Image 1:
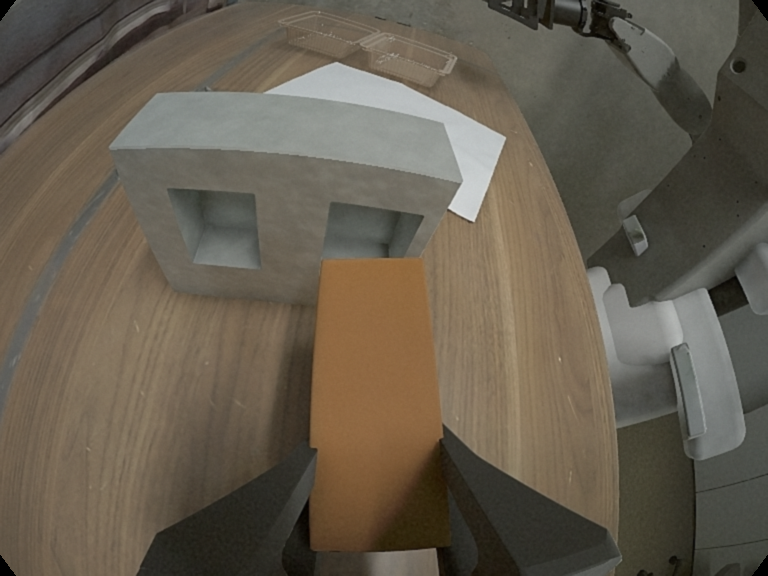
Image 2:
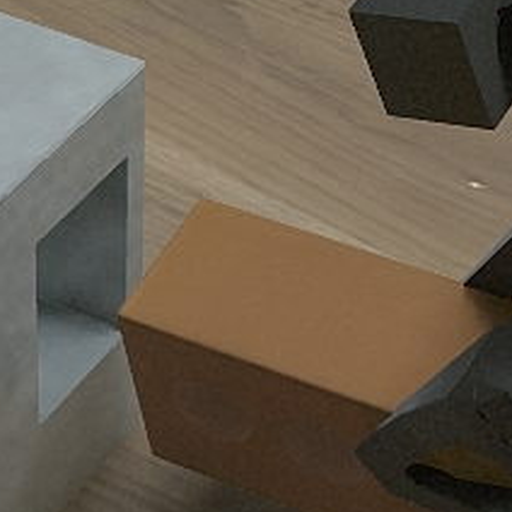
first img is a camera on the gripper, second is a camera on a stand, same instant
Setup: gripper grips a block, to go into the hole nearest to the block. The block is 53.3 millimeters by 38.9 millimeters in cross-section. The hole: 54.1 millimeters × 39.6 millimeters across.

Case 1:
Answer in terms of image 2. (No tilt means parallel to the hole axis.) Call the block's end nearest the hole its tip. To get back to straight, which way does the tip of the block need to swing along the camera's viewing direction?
Toward the camera

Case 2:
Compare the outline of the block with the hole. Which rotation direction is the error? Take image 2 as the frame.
Counterclockwise

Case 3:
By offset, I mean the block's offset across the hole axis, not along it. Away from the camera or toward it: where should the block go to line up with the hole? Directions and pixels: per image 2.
Toward it

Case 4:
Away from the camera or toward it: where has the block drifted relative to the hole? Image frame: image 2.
Away from it
